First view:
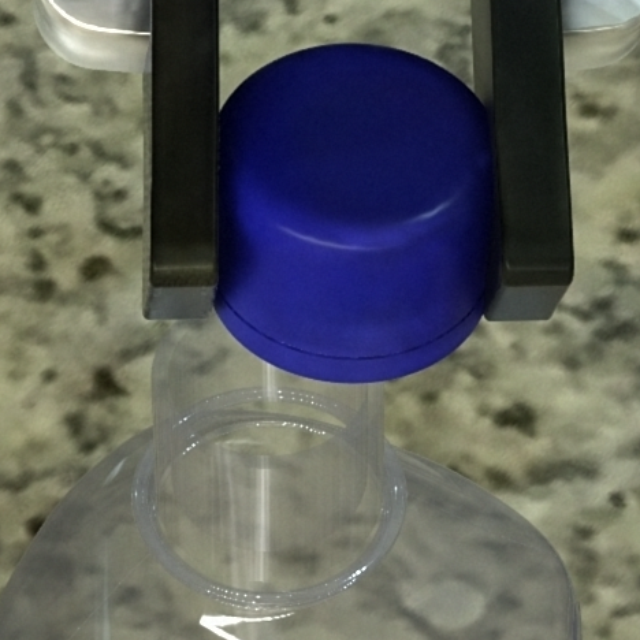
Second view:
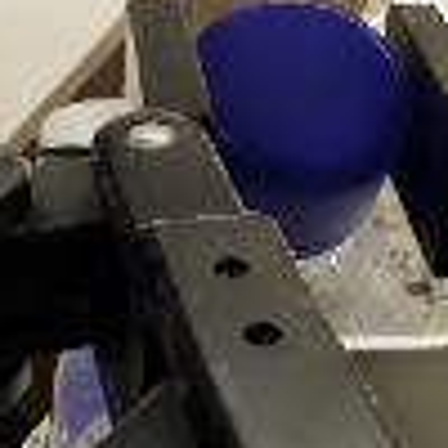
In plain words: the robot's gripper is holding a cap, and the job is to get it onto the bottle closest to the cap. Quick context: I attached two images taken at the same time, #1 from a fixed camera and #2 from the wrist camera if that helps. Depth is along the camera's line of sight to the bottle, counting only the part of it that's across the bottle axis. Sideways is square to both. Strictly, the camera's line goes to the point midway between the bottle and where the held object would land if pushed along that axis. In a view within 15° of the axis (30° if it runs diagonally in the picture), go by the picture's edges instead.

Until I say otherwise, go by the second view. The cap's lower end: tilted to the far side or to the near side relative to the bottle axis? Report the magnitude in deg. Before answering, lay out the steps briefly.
Lower end at (274, 167)
20 mm back along its center line: (298, 88)
If it were straight, that would be at (301, 83)
The difference has a component of 5.2 px to the near side
At about 6.22 px/mm, that's 5.2 / 6.22 = 0.8 mm
Its top leans asin(0.8 / 20) = 2° that way, so its lower end points to the far side
So: Far side, 2°

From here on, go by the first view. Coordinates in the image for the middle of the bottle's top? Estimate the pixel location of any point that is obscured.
(268, 376)

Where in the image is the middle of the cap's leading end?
(348, 278)

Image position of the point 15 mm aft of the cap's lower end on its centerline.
(353, 181)

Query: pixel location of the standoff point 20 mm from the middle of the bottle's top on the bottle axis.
(268, 256)

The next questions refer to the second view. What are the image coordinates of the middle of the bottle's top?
(309, 228)

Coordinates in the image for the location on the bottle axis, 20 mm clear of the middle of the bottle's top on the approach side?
(337, 158)

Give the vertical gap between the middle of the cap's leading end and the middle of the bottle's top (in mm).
16.7 mm

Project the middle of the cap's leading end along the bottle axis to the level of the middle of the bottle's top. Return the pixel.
(254, 226)

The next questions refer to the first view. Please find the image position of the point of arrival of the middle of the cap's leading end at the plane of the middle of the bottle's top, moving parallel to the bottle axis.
(346, 377)

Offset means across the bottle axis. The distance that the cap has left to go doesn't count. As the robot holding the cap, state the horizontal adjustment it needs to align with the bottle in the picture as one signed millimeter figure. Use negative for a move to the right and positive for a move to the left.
+8.4 mm

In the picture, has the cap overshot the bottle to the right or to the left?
It has overshot to the right.
